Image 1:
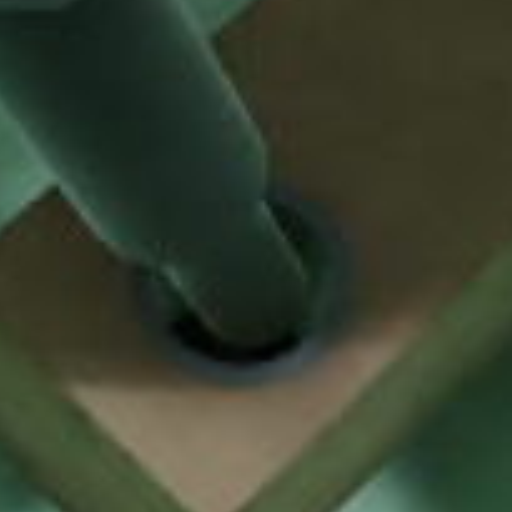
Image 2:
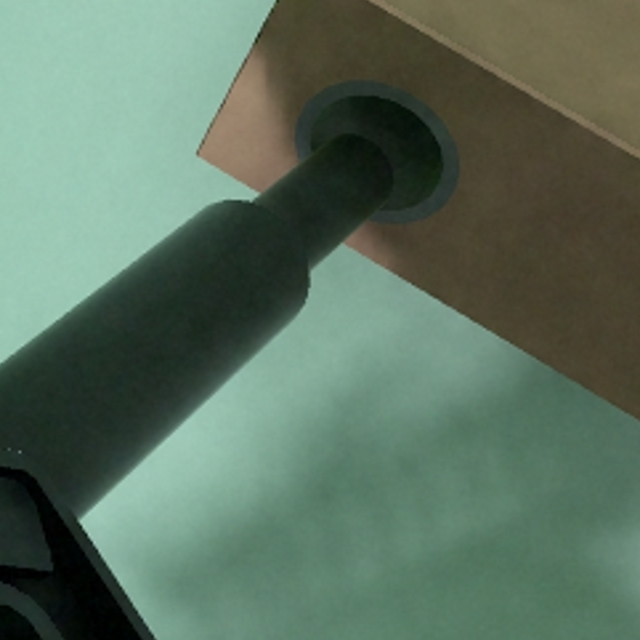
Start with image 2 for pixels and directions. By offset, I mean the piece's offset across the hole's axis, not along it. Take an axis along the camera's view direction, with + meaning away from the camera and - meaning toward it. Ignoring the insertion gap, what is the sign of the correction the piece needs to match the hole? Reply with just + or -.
-
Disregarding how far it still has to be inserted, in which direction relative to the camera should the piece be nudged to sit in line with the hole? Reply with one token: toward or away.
toward
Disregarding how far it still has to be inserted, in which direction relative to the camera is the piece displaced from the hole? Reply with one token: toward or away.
away
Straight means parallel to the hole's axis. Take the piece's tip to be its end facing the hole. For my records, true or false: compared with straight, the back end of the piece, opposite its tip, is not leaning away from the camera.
True
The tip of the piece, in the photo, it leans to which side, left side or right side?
right
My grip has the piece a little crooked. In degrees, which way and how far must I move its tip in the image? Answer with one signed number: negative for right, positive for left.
10.0°
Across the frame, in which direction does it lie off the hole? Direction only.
left
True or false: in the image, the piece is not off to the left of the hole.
False
